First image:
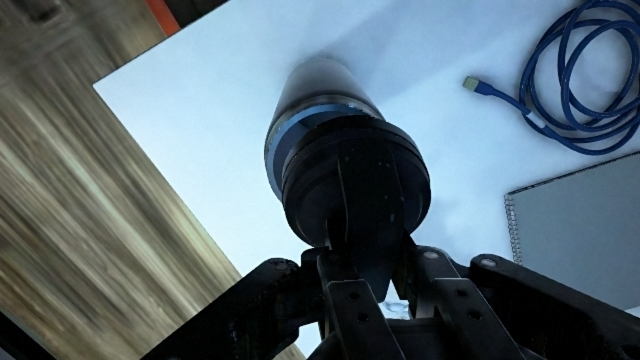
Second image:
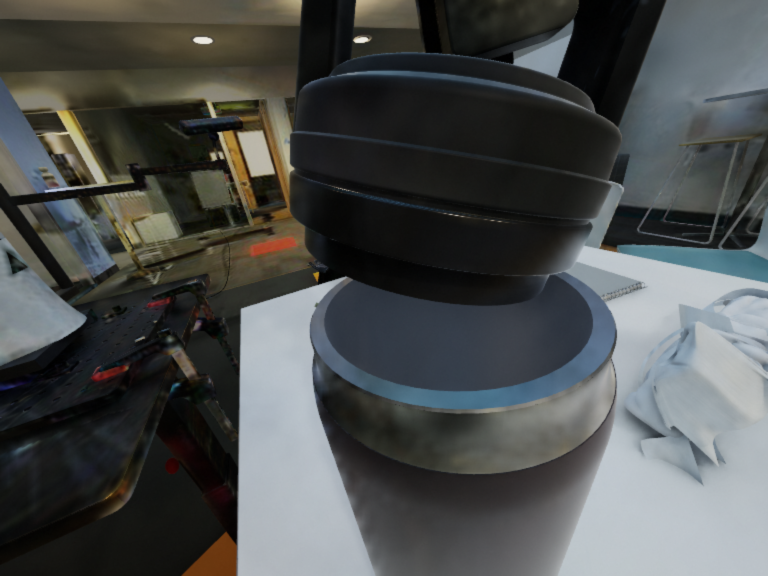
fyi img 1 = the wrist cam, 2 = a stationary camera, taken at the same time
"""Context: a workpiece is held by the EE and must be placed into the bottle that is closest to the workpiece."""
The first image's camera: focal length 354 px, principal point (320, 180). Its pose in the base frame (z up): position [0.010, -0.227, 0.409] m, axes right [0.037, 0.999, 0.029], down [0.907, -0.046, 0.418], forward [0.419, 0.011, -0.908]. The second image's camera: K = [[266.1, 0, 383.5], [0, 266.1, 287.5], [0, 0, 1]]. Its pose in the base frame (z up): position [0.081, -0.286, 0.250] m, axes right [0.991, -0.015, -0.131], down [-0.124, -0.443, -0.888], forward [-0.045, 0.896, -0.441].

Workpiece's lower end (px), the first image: (350, 168)
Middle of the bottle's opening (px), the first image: (331, 168)
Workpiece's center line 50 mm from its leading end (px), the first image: (362, 235)
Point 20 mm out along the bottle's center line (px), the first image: (333, 182)
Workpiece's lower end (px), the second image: (421, 248)
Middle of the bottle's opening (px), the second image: (443, 296)
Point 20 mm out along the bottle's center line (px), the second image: (440, 228)
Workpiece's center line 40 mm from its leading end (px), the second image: (454, 93)
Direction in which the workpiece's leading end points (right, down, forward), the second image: [-0.15, 0.89, 0.43]
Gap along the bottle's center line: 11.6 mm
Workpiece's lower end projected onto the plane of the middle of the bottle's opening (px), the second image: (423, 282)
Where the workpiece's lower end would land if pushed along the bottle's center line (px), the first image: (348, 160)
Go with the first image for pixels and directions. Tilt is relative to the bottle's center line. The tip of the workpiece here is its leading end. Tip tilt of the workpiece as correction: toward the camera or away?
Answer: As correction, the tip should be tilted 15.9° away from the camera.
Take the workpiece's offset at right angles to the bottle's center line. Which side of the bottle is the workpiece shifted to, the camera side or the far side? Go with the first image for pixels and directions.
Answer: The camera side, 2.3 mm.
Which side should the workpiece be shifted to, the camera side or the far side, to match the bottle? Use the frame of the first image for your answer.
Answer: The far side, 2.3 mm.
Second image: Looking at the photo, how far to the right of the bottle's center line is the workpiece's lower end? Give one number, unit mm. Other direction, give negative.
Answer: -5.8
